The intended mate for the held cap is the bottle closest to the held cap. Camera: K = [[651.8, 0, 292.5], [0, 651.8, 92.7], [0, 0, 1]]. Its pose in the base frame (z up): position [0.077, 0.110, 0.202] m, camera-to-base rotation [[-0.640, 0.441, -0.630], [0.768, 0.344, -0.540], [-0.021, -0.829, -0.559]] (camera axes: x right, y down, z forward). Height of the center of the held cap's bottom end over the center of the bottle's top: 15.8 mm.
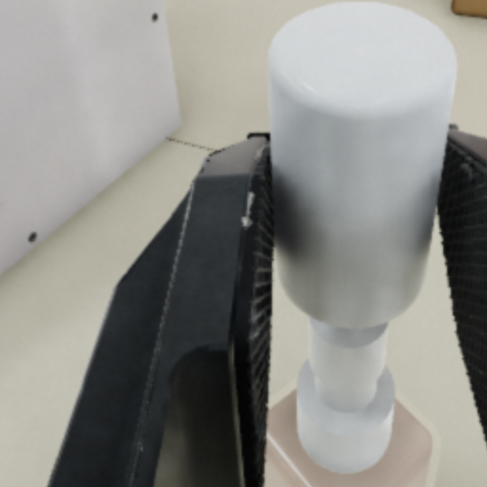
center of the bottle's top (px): [348, 309]
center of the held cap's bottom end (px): [350, 262]
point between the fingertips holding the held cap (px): [348, 140]
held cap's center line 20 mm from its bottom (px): [354, 175]
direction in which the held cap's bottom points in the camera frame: [0.02, 0.78, 0.62]
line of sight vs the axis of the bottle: 38°
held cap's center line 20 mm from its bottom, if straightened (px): [354, 167]
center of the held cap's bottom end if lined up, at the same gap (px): [351, 248]
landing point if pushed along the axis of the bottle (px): [347, 324]
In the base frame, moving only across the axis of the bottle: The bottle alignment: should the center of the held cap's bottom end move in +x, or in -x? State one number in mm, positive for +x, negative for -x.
-2.6
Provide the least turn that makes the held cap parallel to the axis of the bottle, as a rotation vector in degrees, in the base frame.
[3, -3, 0]
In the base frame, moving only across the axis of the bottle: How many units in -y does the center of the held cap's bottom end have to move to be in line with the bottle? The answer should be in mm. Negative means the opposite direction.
+1.6
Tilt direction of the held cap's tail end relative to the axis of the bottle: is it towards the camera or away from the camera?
towards
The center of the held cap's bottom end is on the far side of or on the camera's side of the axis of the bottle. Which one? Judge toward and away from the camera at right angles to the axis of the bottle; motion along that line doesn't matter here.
camera's side
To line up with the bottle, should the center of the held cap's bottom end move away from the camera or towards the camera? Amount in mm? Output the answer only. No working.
3.1 mm away
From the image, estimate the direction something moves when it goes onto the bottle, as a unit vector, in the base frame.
[0.00, 0.00, -1.00]
